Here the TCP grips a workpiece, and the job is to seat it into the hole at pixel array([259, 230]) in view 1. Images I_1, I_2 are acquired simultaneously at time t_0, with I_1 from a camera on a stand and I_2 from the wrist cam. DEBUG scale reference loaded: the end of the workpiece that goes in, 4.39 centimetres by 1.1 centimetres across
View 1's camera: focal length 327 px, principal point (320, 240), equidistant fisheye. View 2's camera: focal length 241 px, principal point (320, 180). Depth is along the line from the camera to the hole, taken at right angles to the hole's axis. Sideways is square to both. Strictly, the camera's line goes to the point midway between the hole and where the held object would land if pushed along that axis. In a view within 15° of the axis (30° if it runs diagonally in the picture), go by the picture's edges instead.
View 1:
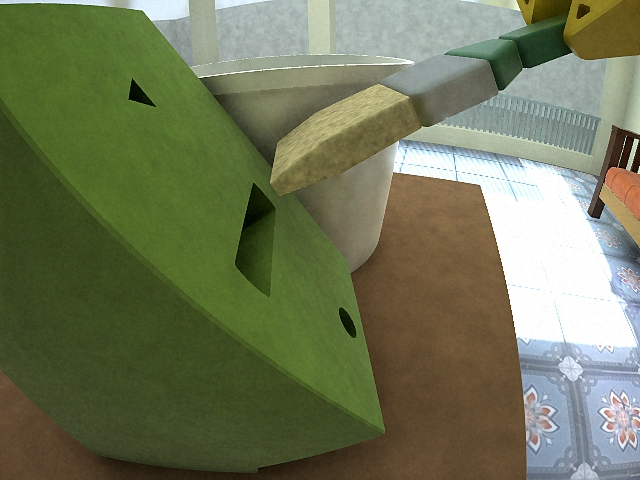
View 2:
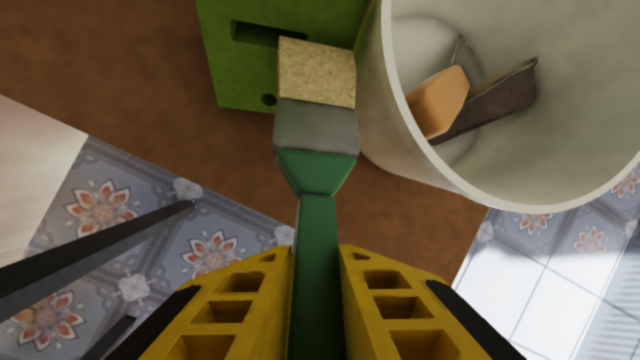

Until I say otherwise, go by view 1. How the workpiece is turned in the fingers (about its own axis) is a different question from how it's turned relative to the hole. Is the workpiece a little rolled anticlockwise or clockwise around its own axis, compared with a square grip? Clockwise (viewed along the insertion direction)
Clockwise

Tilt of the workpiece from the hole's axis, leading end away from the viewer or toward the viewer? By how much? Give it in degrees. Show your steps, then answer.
Leading end at (277, 164)
50 mm back along its center line: (408, 96)
If it were straight, that would be at (403, 85)
The difference has a component of 1.0 px away from the viewer
At about 0.6 px/mm, that's 1.0 / 0.6 = 1.7 mm
Its tail end leans asin(1.7 / 50) = 2° that way, so its leading end points toward the viewer
Answer: 2 degrees toward

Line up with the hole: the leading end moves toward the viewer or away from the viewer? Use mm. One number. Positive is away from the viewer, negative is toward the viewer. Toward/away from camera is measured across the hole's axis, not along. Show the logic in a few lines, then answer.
View 1: leading end at (277, 164), hole at (259, 230)
View 2: leading end at (316, 47), hole at (270, 37)
Let g be the gap along the axis, d the offset away from view 1's camera, and s the offset downward in view 1
s ≈ -13.5 mm
In view 1 it looks 17.1 mm out along the axis: 0.92 g + 0.39 d + 0.03 s = 17.1
In view 2 it looks 26.6 mm across the axis (right is positive): 0.98 d - 0.22 s = 26.6
Solving: g = 8.8 mm, d = 24.1 mm
Answer: -24.1
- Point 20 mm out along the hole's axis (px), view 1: (318, 192)
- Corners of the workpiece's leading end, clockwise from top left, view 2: (278, 34), (353, 50), (350, 58), (278, 43)
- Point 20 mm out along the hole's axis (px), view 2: (266, 58)
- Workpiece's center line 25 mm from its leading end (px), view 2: (316, 78)
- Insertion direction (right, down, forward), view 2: [-0.01, -0.87, 0.49]
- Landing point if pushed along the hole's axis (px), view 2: (316, 38)
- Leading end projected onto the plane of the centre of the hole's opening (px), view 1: (257, 178)

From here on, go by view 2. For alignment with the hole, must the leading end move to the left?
Yes

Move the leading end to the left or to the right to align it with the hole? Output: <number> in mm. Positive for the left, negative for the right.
27.5
